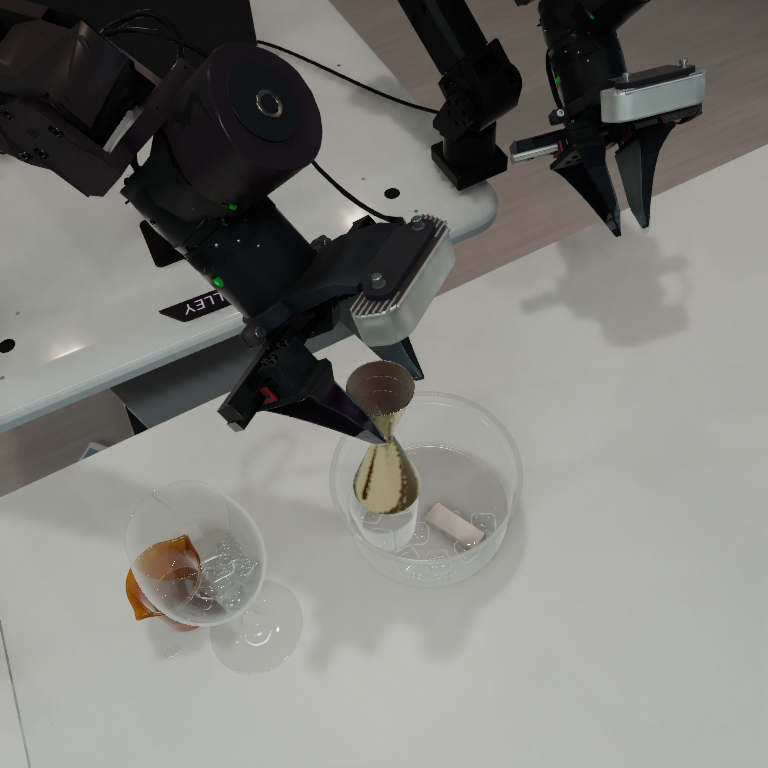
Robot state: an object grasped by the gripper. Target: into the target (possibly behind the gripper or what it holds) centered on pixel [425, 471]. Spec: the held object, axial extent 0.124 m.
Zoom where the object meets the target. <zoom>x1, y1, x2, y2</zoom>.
<zoom>220, 310, 630, 720</zoom>
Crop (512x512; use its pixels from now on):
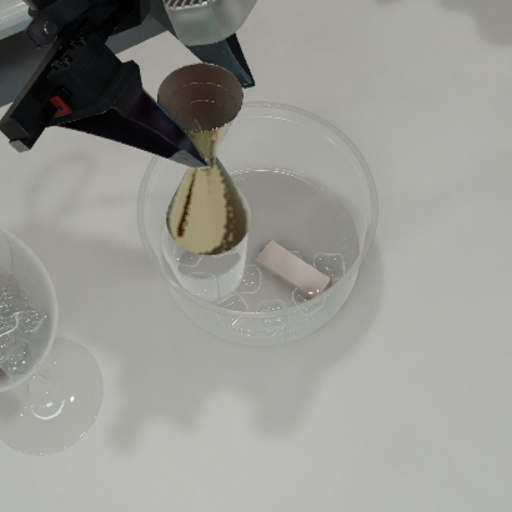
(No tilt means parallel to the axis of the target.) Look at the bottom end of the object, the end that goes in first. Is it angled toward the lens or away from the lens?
toward
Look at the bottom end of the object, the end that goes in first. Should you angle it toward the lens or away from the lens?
away
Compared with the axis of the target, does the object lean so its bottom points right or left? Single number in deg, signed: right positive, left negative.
-3
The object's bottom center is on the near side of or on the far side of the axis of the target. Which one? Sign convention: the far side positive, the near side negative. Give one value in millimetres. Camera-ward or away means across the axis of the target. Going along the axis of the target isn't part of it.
-12.1
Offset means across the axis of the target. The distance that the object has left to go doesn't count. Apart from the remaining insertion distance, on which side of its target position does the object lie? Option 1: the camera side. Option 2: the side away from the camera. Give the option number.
1
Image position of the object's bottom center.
(208, 217)
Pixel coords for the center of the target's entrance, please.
(256, 201)
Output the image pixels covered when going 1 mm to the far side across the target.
1.4
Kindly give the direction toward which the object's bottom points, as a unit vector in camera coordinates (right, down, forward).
[0.04, 0.60, 0.80]
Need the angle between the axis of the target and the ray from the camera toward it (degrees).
27 degrees
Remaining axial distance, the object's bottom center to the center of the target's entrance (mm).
10.8 mm
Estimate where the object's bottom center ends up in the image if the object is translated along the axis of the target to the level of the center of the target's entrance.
(209, 224)
